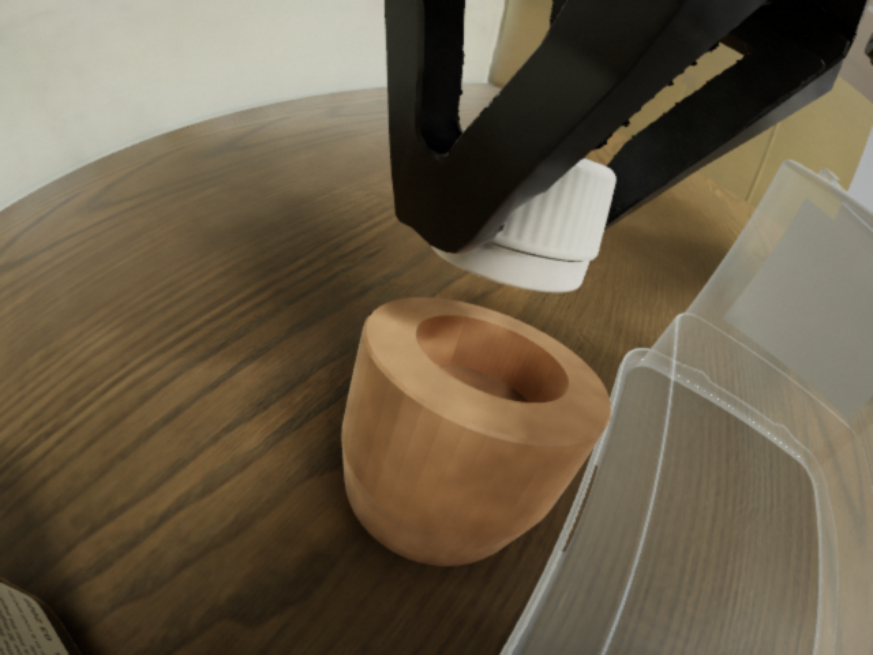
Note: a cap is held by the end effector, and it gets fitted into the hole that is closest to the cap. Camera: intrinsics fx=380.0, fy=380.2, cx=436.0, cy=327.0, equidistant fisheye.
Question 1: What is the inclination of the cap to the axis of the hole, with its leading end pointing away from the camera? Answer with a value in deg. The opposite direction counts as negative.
7
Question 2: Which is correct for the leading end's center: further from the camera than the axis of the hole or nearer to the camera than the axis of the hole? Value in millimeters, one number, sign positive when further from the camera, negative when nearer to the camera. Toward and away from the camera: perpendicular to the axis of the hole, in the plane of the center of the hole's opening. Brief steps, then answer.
Leading end at (506, 258), hole at (494, 353)
Gap along the axis ≈ 17.6 mm
Pushed straight in, it lands at (476, 341)
Its miss has a component of 4.5 px further from the camera
Scale that way ≈ 2.02 px/mm
Offset = 4.5 / 2.02 = 2.2 mm
=> 2.2
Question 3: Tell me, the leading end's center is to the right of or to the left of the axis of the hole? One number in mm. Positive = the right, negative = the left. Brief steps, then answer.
Leading end at (506, 258), hole at (494, 353)
Gap along the axis ≈ 17.6 mm
Pushed straight in, it lands at (476, 341)
Its miss has a component of 21.2 px to the left
Scale that way ≈ 5.08 px/mm
Offset = 21.2 / 5.08 = 4.2 mm
=> -4.2
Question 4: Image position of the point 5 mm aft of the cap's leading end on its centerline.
(513, 233)
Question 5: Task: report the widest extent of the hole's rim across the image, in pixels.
162 px
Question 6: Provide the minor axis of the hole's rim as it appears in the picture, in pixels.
67 px
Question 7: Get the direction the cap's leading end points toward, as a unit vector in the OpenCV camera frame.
[-0.19, 0.85, 0.48]
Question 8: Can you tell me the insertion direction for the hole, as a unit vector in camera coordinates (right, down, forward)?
[-0.28, 0.88, 0.39]
